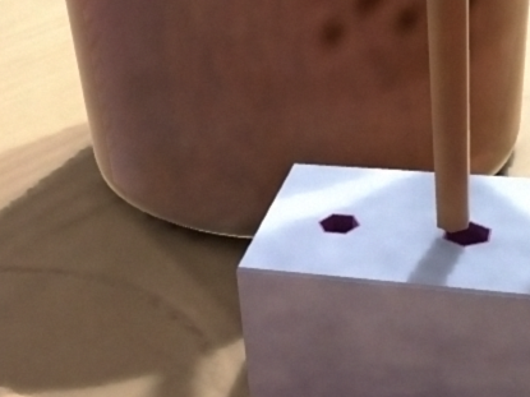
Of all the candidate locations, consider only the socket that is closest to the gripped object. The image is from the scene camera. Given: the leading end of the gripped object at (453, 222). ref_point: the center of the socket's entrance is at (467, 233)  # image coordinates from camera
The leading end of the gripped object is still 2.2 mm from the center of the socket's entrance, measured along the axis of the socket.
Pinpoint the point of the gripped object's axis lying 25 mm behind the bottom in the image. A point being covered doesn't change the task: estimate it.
(449, 55)
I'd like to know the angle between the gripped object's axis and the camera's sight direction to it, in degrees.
56°
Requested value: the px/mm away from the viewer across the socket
3.7
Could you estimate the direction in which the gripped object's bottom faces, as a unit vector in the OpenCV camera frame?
[0.16, 0.78, 0.61]
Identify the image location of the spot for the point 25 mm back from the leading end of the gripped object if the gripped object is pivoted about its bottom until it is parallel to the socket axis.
(459, 49)
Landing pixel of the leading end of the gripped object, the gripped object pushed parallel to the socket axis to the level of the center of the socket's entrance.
(452, 236)
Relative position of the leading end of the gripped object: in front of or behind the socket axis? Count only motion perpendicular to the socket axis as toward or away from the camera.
In front
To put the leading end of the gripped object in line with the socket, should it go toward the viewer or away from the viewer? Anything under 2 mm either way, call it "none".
none
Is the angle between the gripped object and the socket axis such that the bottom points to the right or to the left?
Right
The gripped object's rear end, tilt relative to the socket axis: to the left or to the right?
Left
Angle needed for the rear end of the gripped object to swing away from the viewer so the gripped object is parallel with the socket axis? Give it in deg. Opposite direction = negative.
4
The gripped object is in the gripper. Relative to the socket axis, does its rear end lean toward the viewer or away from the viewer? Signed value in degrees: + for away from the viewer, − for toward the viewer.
-4
